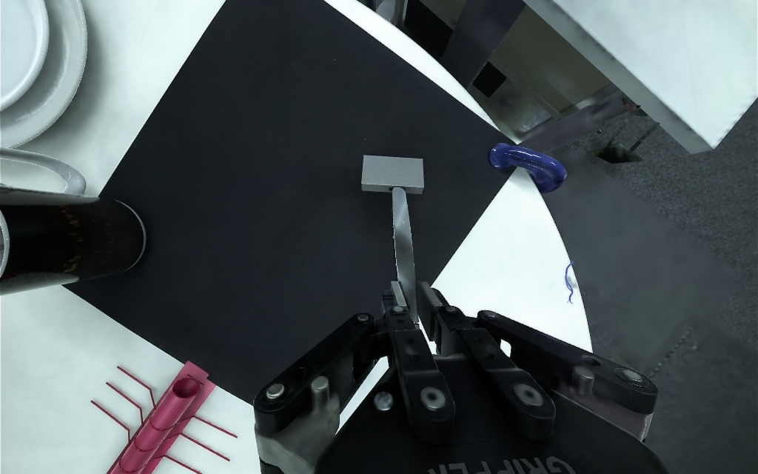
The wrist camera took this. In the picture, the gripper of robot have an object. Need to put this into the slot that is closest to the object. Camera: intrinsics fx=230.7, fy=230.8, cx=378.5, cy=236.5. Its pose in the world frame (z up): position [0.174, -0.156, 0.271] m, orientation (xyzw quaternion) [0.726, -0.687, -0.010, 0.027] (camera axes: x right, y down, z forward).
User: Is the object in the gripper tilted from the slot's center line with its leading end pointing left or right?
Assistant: left

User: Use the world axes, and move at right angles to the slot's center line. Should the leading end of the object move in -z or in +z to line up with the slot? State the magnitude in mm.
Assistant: -z, 3.9 mm

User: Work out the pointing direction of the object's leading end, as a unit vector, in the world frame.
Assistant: [0.87, 0.08, -0.48]

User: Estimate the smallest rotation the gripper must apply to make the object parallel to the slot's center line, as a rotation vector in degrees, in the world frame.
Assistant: [-2, -2, -4]

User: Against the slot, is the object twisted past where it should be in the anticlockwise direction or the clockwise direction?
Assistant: clockwise

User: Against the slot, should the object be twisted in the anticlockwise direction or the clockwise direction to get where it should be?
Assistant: anticlockwise

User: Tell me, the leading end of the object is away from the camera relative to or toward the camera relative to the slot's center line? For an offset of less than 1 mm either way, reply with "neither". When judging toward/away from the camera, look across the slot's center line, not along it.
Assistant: toward

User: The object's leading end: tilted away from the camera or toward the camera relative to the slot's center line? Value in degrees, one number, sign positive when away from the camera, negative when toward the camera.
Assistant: 1

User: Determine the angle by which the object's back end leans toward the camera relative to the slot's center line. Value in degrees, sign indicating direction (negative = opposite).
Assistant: 1

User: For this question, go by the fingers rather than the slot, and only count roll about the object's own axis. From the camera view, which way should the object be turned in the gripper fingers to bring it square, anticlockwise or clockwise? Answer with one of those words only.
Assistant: anticlockwise

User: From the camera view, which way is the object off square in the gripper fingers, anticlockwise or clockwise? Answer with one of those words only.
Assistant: clockwise
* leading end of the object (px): (397, 188)
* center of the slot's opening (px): (397, 189)
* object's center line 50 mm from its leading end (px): (402, 239)
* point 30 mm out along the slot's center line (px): (396, 218)
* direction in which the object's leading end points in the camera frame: [-0.04, -0.90, 0.43]
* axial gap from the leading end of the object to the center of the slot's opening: 2.1 mm
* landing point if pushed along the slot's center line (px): (397, 186)
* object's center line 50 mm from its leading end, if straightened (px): (397, 240)
